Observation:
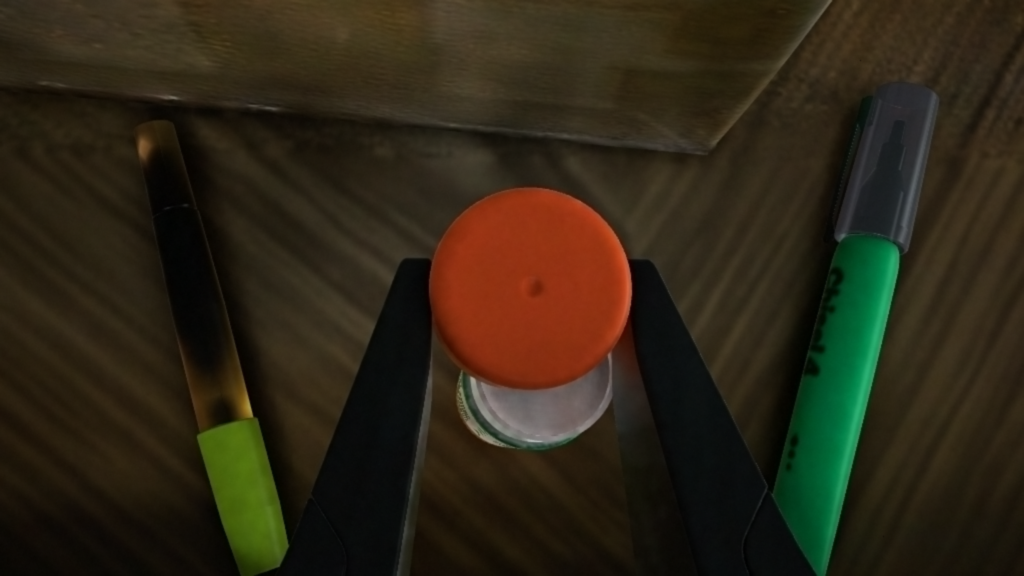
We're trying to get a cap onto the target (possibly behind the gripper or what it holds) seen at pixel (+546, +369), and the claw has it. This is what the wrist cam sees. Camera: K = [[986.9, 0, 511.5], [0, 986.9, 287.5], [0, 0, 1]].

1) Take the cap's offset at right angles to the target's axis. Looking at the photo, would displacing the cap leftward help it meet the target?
No

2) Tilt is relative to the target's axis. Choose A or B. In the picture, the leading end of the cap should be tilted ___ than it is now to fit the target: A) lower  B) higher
A

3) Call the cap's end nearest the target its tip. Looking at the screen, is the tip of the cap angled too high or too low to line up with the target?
Too high

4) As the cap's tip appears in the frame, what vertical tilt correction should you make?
Tip tilted down

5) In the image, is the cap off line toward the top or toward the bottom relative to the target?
Toward the top
